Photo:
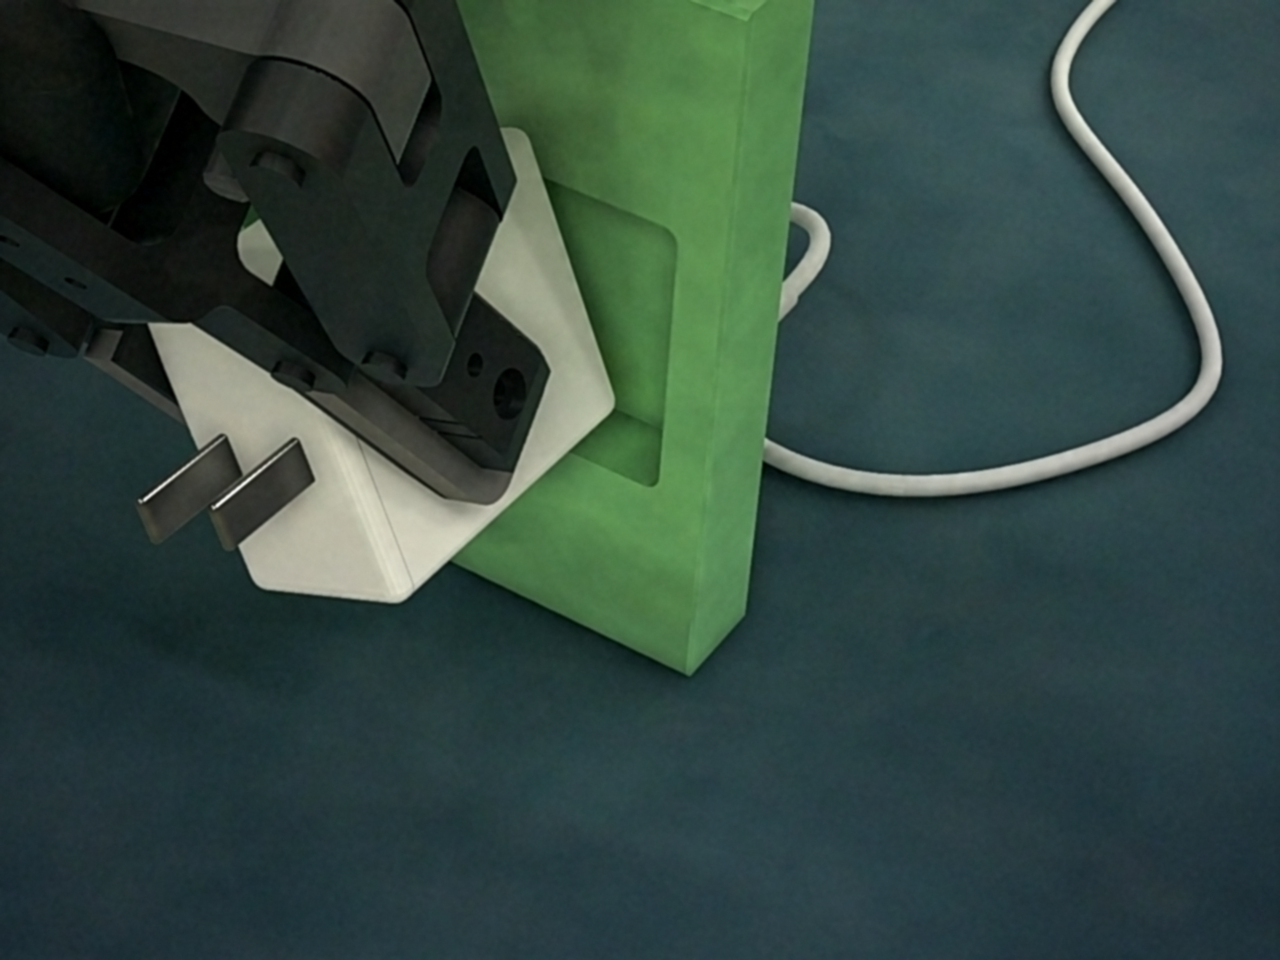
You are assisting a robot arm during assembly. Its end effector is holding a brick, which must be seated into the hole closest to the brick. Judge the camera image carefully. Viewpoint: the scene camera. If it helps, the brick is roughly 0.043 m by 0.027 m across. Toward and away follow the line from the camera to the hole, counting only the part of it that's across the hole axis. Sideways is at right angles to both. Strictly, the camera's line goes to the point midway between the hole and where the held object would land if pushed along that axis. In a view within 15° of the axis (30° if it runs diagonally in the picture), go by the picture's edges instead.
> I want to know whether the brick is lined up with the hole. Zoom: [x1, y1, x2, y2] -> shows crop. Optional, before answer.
[100, 0, 810, 710]
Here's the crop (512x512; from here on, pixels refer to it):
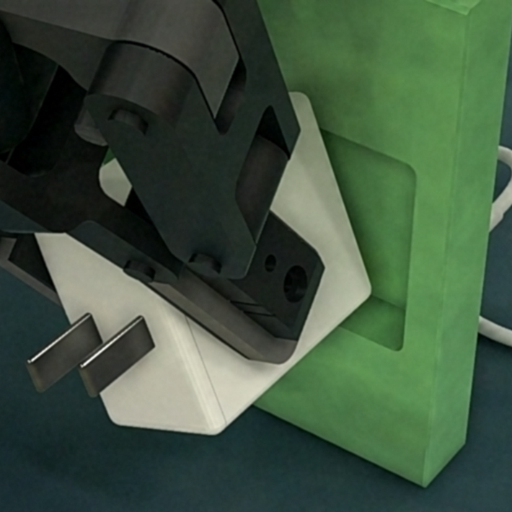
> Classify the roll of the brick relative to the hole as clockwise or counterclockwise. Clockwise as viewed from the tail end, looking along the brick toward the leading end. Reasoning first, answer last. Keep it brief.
Across its leading end, its midline runs from (254, 90) to (323, 291)
Matched to the hole, that would run from (292, 98) to (287, 282)
So it's rolled about 24° counterclockwise
Answer: Counterclockwise
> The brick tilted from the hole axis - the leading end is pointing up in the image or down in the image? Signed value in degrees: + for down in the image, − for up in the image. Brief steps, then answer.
Leading end at (289, 194)
50 mm back along its center line: (121, 329)
If it were straight, that would be at (123, 332)
The difference has a component of 3.8 px up in the image
At about 5.86 px/mm, that's 3.8 / 5.86 = 0.6 mm
Its tail end leans asin(0.6 / 50) = 1° that way, so its leading end points down in the image
Answer: 1
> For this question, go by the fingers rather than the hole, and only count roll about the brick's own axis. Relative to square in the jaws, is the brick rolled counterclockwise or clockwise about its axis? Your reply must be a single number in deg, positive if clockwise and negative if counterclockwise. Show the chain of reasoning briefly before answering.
Across its leading end, its midline runs from (254, 90) to (323, 291)
Square in the fingers, that would run from (261, 91) to (316, 291)
So it's rolled about 5° counterclockwise
Answer: -5
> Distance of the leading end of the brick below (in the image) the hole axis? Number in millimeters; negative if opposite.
-13.1
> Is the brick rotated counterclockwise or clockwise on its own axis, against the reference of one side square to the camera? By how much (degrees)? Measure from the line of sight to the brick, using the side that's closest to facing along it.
28° clockwise
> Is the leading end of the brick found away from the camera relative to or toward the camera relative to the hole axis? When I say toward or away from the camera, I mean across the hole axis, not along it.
Away
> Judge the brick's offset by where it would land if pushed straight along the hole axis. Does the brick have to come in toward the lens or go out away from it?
in
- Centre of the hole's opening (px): (345, 237)
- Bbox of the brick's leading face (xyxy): [201, 88, 377, 294]
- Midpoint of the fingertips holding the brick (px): (199, 287)
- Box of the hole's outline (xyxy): [282, 113, 417, 355]
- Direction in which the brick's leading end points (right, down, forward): [0.54, -0.52, 0.66]
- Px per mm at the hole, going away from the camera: 3.6
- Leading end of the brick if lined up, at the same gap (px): (338, 244)
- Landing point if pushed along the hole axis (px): (297, 187)
